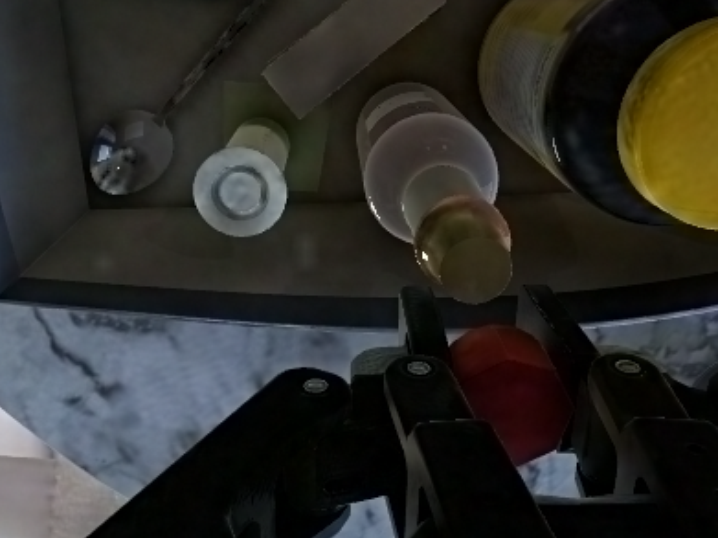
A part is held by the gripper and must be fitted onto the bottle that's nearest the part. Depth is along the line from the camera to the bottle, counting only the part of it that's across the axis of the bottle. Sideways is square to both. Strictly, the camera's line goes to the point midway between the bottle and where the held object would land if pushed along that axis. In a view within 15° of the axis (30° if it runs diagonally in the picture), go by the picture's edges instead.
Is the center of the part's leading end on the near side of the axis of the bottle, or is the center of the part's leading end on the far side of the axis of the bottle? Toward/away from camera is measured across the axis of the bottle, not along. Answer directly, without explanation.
Far side
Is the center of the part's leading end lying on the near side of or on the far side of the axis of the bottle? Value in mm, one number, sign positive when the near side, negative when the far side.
-7.4
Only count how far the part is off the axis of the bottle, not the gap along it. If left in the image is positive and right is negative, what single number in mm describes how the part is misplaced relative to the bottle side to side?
+6.2 mm
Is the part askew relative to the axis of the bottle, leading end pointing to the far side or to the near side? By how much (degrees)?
1° to the far side
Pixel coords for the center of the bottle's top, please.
(476, 270)
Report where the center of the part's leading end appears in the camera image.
(493, 375)
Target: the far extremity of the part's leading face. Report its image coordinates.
(514, 420)
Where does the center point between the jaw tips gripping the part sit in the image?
(471, 320)
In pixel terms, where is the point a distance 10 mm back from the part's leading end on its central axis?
(504, 402)
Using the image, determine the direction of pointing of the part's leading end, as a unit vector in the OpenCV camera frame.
[-0.01, -0.32, 0.95]
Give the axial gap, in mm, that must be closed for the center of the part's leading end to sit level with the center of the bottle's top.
34.4 mm
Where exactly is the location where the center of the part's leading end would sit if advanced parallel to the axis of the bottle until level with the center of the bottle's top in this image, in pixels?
(464, 304)
